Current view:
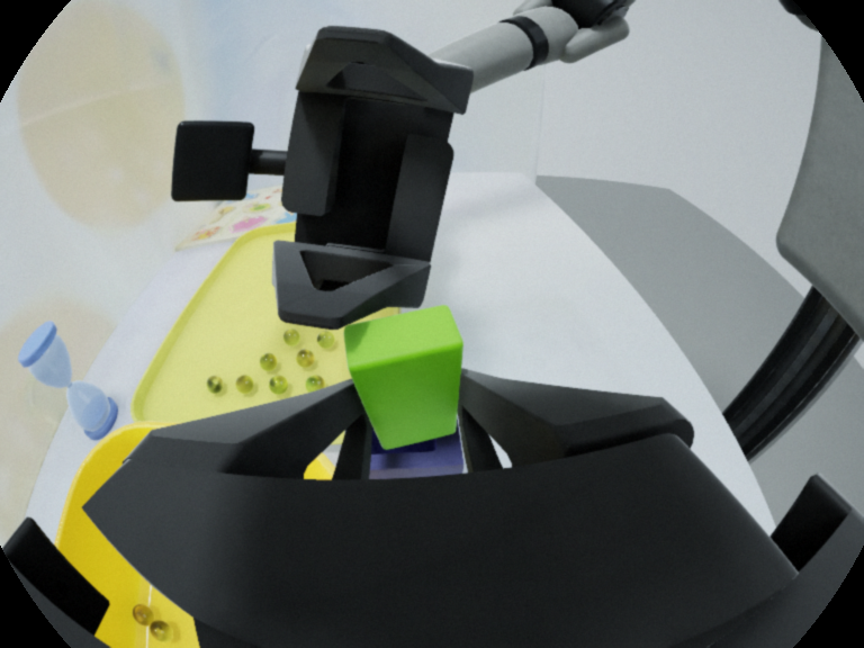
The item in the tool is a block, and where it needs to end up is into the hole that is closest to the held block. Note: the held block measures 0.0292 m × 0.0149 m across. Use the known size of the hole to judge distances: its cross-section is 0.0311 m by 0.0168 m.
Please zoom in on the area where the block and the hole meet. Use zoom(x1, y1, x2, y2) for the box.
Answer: zoom(300, 250, 590, 540)
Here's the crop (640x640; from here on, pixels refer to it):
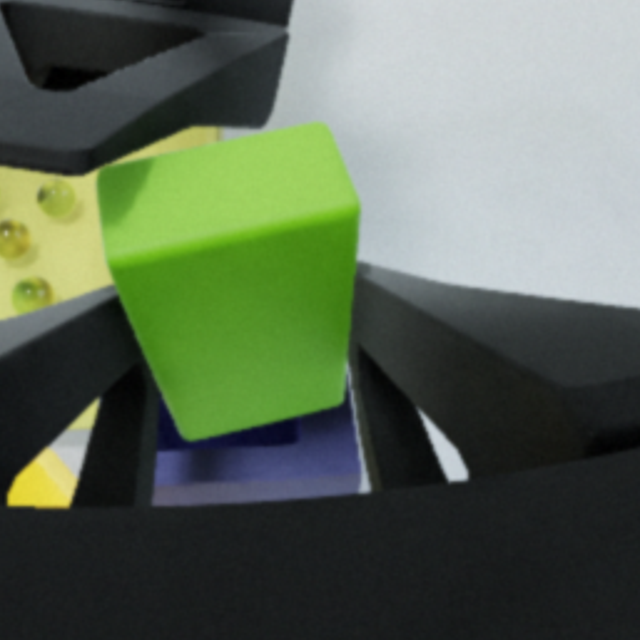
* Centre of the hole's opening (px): [217, 410]
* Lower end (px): [255, 390]
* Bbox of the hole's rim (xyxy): [134, 368, 303, 451]
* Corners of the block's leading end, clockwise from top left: [169, 372], [323, 336], [346, 406], [184, 445]
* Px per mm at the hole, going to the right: 5.3
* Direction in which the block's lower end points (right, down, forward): [0.02, 0.65, 0.76]
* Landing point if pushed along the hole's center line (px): [258, 415]
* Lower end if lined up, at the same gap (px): [211, 384]
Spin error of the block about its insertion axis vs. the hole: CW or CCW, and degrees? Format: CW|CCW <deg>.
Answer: CCW 10
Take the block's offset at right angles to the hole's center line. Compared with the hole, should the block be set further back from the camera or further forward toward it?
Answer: Further back
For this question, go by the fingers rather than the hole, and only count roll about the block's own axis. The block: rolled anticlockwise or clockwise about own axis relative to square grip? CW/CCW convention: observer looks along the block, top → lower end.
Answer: Anticlockwise
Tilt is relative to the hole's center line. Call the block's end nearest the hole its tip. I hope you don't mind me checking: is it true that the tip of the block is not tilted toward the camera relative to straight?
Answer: Yes
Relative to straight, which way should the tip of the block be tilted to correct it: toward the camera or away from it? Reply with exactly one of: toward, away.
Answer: toward
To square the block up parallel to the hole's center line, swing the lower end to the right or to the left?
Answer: Left
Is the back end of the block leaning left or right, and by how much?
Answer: Left, 2°
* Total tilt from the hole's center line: 7 deg
